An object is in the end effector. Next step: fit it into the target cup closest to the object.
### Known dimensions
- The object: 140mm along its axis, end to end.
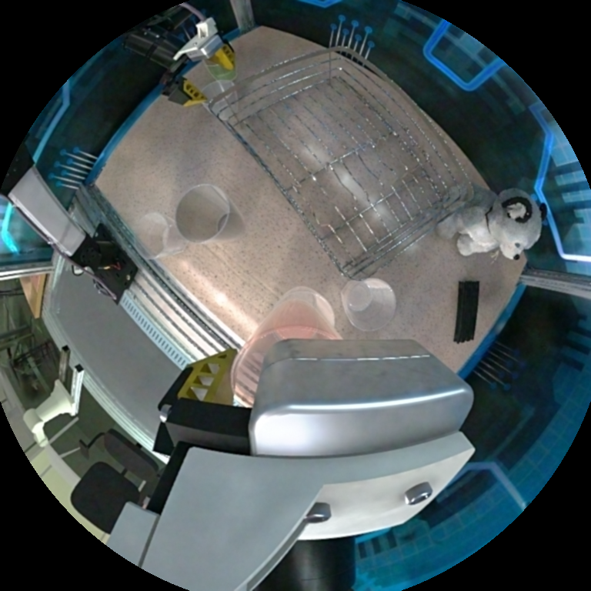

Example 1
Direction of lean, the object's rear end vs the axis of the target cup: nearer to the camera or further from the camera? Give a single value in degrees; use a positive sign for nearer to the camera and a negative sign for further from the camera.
-1
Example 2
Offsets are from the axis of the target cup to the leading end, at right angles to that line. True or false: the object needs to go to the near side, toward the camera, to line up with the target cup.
False
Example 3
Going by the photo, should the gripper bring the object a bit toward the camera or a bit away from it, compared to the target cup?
A bit away from the camera, 3.7 mm.
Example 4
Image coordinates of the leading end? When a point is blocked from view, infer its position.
[295, 321]
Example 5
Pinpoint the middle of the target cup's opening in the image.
[302, 322]
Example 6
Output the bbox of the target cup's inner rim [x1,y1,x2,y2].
[272, 292, 333, 350]
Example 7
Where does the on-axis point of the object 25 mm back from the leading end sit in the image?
[295, 328]
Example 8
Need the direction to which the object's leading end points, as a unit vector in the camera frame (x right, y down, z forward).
[0.00, -0.18, 0.98]
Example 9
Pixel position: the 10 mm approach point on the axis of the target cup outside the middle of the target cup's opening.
[302, 324]
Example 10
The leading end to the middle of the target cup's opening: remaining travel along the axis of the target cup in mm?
Unclear from this far: roughly 0 to 24 mm. A closer look would help.
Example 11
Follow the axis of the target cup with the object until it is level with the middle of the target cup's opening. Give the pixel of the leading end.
[295, 319]
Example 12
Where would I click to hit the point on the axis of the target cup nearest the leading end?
[302, 324]
